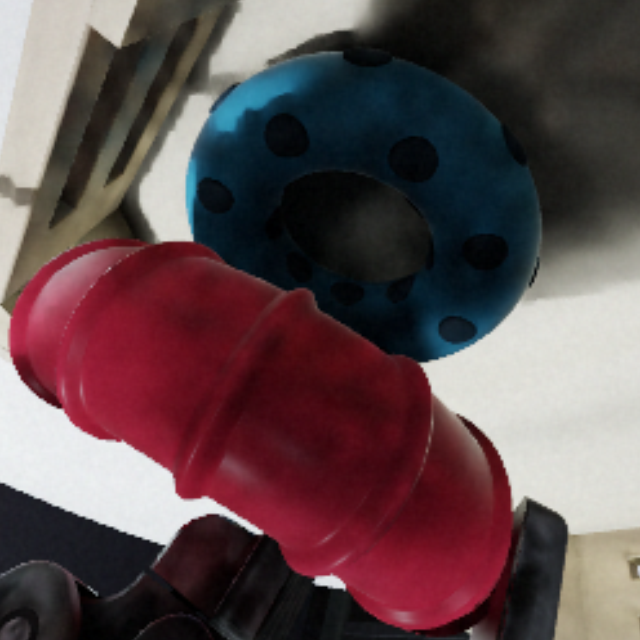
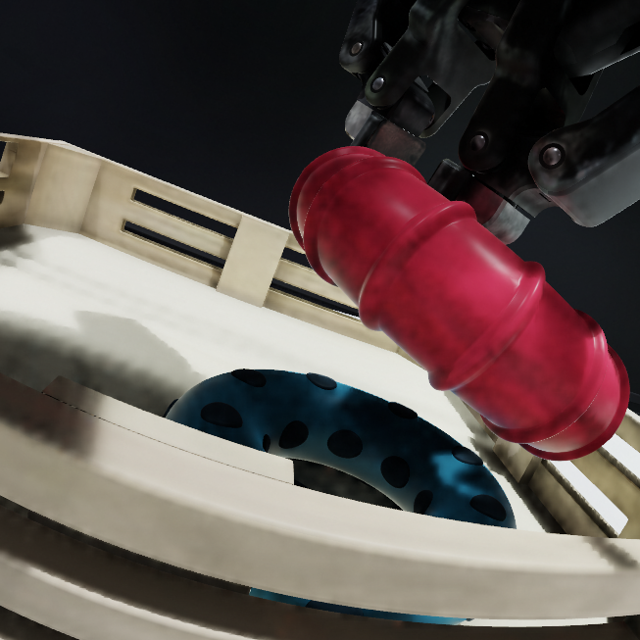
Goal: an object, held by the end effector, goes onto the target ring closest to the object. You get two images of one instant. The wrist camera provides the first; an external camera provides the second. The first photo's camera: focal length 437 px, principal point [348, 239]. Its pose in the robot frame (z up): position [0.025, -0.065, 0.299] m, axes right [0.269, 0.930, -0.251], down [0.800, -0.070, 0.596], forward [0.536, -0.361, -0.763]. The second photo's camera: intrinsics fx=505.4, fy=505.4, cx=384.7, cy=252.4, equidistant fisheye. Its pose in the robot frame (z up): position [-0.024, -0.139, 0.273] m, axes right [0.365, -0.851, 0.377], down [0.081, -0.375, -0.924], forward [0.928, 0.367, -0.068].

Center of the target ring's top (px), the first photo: [338, 269]
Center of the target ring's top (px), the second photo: [362, 438]
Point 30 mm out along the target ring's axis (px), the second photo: [409, 332]
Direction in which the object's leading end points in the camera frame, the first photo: [0.46, -0.71, 0.53]
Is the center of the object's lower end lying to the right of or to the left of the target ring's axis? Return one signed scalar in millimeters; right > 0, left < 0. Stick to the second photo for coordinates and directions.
3.8
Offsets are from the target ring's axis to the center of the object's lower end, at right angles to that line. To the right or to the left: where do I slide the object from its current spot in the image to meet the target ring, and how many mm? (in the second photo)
To the left, 3.8 mm
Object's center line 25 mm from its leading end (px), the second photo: [487, 270]
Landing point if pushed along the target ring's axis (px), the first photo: [333, 282]
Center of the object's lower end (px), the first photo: [298, 366]
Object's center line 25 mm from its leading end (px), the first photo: [228, 484]
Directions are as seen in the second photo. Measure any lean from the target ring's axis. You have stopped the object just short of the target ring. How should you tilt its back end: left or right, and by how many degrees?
Left, 18°
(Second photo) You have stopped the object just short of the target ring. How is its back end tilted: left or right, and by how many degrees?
Right, 18°
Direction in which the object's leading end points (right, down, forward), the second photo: [-0.66, 0.75, 0.02]
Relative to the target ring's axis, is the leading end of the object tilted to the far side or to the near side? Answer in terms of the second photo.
Near side
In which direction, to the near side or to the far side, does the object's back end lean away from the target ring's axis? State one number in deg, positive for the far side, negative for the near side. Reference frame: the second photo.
5
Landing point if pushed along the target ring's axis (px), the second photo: [378, 439]
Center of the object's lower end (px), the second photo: [419, 347]
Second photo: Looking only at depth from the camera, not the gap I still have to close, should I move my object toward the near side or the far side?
Toward the near side.
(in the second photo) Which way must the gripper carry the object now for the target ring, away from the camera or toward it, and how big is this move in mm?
Toward the camera, 3.6 mm.
